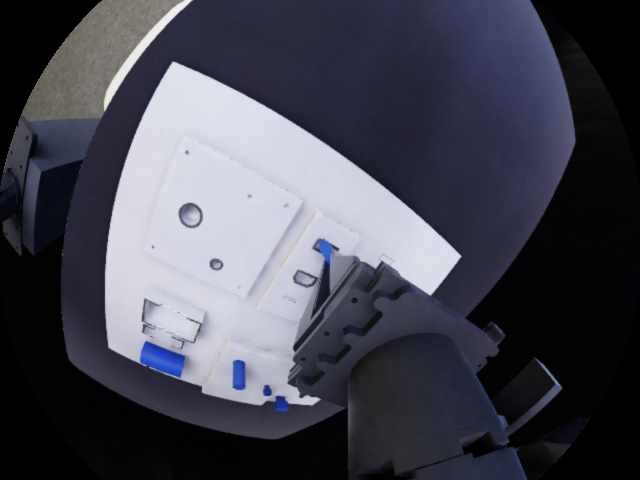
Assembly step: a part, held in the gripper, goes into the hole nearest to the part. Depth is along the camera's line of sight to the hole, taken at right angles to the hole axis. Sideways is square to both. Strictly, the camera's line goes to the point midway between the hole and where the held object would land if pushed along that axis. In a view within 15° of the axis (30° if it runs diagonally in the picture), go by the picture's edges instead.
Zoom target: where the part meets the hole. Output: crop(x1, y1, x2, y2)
crop(280, 220, 380, 320)
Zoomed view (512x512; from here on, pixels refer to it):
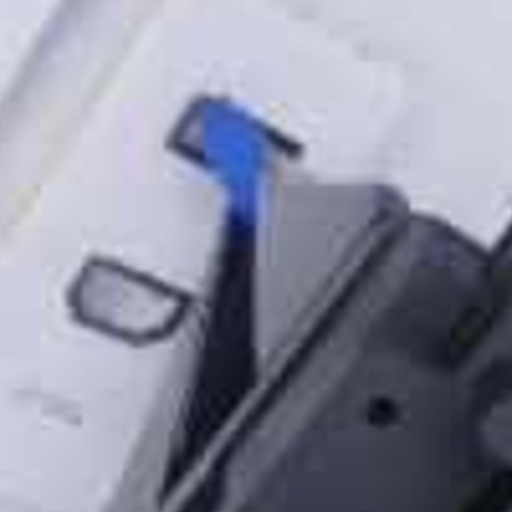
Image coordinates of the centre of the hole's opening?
(234, 146)
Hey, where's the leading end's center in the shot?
(236, 143)
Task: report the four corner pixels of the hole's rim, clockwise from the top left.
(202, 105), (290, 152), (266, 185), (178, 140)
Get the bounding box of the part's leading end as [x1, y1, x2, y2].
[194, 93, 277, 191]
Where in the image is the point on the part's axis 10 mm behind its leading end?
(250, 170)
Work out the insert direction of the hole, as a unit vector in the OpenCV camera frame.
[-0.22, -0.42, 0.88]
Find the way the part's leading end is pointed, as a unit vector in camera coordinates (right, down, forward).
[-0.21, -0.41, 0.89]
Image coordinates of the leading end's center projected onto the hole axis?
(241, 158)
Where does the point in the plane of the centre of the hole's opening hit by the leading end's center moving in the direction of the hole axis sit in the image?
(230, 131)
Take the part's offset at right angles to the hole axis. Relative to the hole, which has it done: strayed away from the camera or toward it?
toward
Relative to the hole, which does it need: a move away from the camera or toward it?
away
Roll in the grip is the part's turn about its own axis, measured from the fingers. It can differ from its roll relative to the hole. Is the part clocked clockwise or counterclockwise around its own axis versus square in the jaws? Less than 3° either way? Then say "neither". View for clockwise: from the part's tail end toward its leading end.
Clockwise
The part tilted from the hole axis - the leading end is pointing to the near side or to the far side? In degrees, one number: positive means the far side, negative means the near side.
1
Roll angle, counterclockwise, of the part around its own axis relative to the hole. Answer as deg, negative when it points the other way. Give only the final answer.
-26
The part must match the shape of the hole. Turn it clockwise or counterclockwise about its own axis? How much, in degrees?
26° counterclockwise
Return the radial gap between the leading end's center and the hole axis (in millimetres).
3.3
